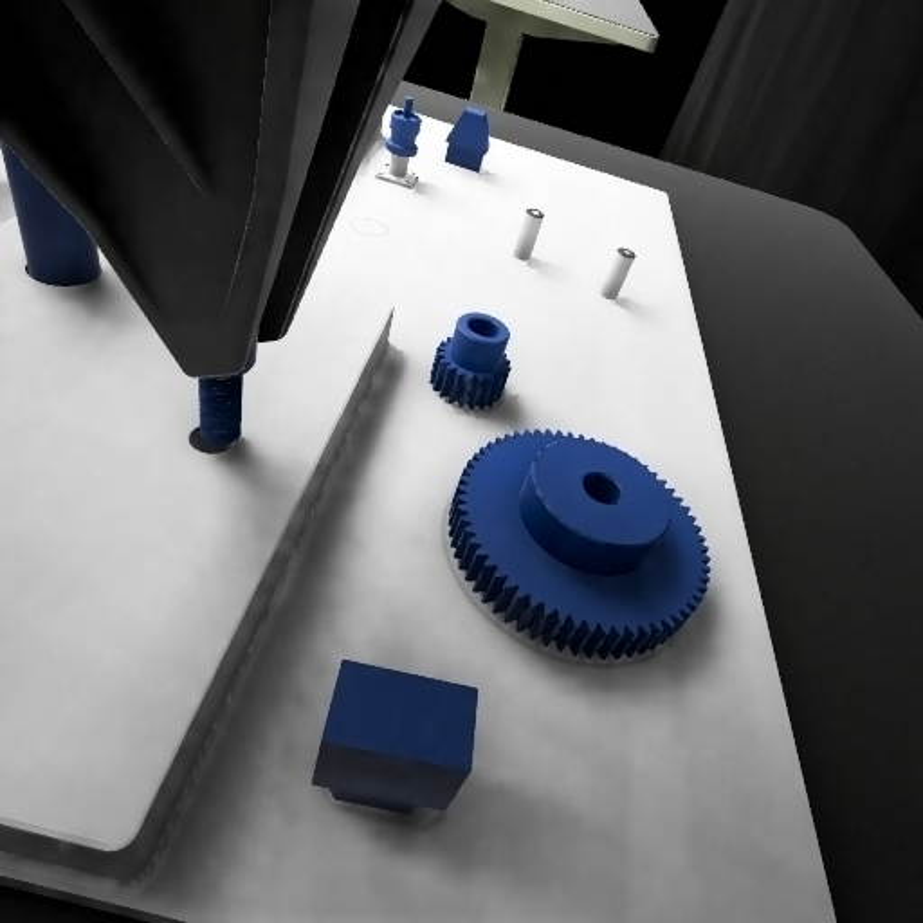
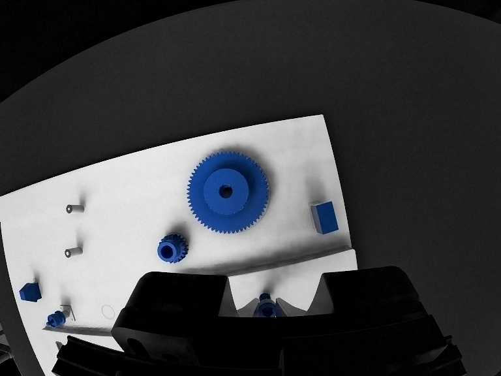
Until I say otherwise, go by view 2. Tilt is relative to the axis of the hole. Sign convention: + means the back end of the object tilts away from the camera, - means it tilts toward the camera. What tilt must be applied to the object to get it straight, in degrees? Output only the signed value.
+2

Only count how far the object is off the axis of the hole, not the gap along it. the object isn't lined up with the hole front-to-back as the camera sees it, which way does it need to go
back, away from the camera

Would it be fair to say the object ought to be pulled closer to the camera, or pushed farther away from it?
pushed
